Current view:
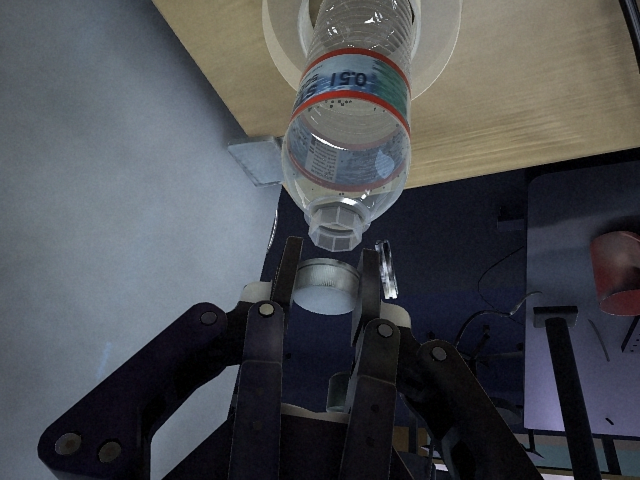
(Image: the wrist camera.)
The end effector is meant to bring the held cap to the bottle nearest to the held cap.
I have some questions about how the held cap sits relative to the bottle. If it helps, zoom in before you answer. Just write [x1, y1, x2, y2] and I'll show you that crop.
[290, 200, 420, 330]
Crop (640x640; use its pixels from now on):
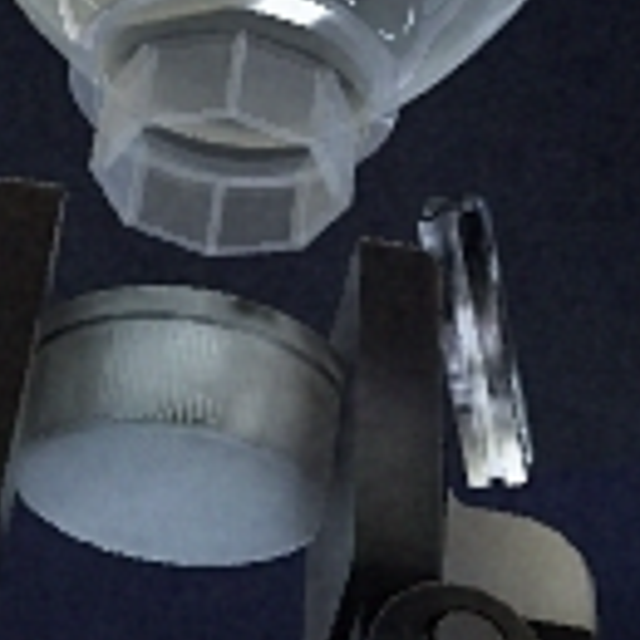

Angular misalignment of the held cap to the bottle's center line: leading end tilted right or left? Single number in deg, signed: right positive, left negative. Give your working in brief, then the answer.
Leading end at (187, 372)
10 mm back along its center line: (172, 476)
If it were straight, that would be at (172, 476)
The difference has a component of 0.1 px left
At about 11.92 px/mm, that's 0.1 / 11.92 = 0.0 mm
Its tail end leans asin(0.0 / 10) = 0° that way
Answer: 0

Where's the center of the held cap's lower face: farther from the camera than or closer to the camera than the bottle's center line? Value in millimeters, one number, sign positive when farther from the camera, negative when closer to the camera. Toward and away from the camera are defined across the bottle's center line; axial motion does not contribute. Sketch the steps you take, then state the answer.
Leading end at (187, 372), bottle at (220, 186)
Gap along the axis ≈ 16.4 mm
Pushed straight on, it lands at (209, 216)
Its miss has a component of 31.7 px farther from the camera
Scale that way ≈ 6.21 px/mm
Offset = 31.7 / 6.21 = 5.1 mm
Answer: +5.1

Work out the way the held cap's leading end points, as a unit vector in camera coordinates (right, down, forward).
[0.13, -0.82, 0.56]
